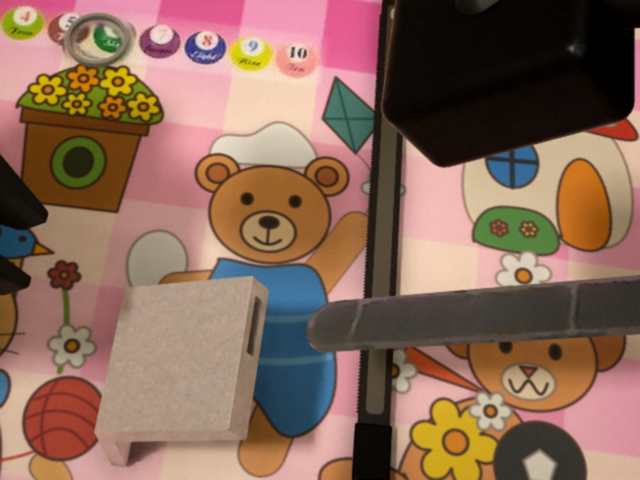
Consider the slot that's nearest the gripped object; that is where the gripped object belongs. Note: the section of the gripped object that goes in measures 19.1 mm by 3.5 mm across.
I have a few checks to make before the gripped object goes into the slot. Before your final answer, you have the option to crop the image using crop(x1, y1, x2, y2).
crop(180, 140, 490, 450)
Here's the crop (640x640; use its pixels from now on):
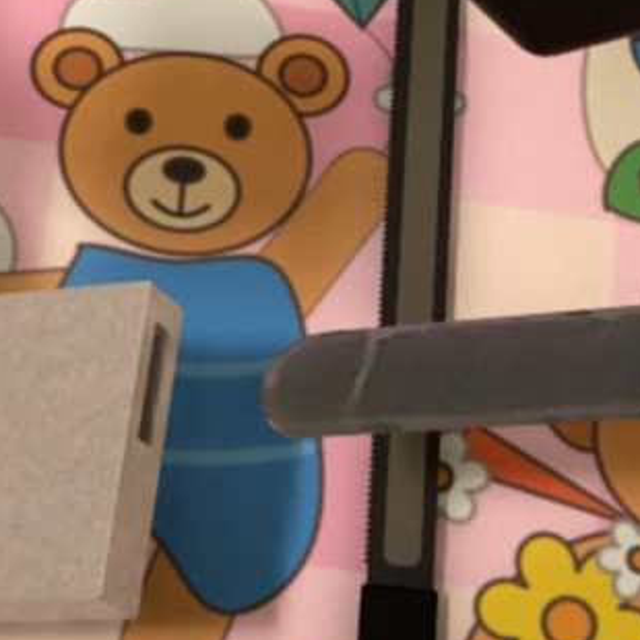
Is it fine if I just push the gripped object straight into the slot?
Not yet. Turn the gripped object 20° anticlockwise, as seen from its tail end. Shift the gripped object 1.6 mm toward the top of the picture and 2.1 mm nearer to the camera. Then slide it straight in.
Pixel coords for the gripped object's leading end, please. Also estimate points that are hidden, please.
[267, 386]
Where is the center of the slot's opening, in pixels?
[153, 384]
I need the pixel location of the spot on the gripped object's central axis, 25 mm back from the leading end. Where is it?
[415, 376]
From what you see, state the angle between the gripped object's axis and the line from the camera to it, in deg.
62
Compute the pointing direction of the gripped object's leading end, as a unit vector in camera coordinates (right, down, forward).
[-0.89, 0.10, 0.45]
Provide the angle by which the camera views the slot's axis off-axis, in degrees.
60
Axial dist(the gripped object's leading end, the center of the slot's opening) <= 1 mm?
no
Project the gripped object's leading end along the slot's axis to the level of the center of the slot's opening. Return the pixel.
[161, 393]
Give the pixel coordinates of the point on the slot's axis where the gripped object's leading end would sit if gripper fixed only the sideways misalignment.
[260, 376]
